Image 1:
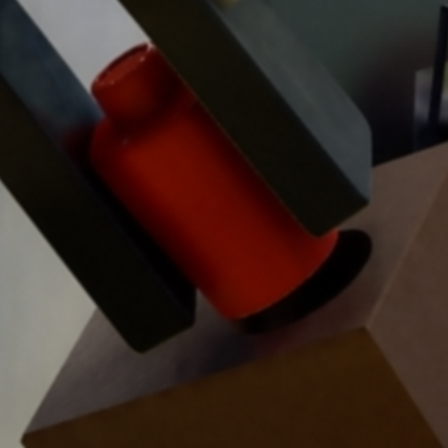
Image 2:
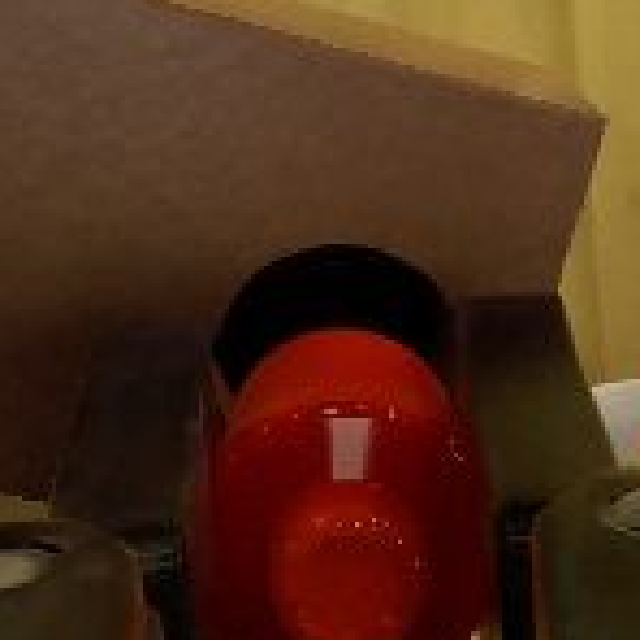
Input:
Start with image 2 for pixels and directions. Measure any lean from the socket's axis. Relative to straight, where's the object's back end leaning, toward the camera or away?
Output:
It's leaning toward the camera.
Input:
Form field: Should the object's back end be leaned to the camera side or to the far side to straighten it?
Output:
The back end should be leaned 4.4° to the far side.
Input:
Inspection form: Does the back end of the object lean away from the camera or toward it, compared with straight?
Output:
The back end leans 4.4° toward the camera.
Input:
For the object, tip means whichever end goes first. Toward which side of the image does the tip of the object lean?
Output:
Right
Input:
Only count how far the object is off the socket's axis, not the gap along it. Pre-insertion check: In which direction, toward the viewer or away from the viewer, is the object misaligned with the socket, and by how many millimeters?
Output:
Away from the viewer, 3.5 mm
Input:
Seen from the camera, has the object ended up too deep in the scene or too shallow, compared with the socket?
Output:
Too deep
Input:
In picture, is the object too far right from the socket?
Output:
No
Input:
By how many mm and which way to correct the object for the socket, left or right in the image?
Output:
1.2 mm right
